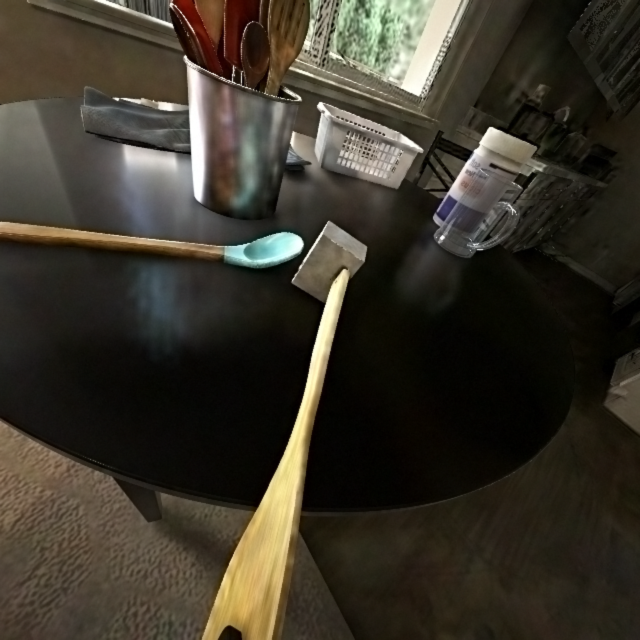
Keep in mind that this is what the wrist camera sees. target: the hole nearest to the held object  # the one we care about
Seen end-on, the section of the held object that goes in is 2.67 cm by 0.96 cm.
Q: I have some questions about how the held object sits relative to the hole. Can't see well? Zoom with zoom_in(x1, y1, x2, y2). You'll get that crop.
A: zoom_in(290, 220, 400, 330)
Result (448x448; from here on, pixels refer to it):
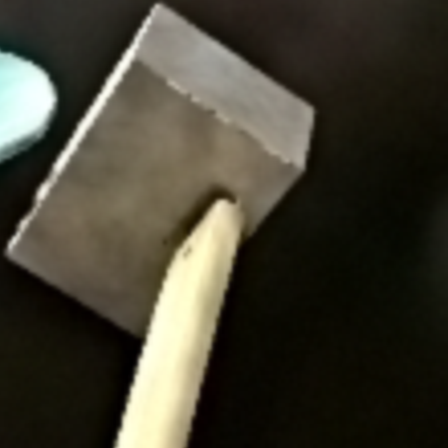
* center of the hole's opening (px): [200, 225]
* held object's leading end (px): [208, 235]
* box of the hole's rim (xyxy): [158, 179, 244, 268]
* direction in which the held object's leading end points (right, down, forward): [0.20, -0.65, 0.73]
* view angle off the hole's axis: 33 degrees
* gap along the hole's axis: 1.6 mm
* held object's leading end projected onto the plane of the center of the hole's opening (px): [209, 232]
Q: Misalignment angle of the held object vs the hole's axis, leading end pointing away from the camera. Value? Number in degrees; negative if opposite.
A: 0
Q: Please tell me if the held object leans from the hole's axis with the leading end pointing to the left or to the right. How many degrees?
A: 1 degree left
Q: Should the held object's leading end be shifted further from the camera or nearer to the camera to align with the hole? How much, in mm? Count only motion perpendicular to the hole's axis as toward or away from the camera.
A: 1.5 mm nearer
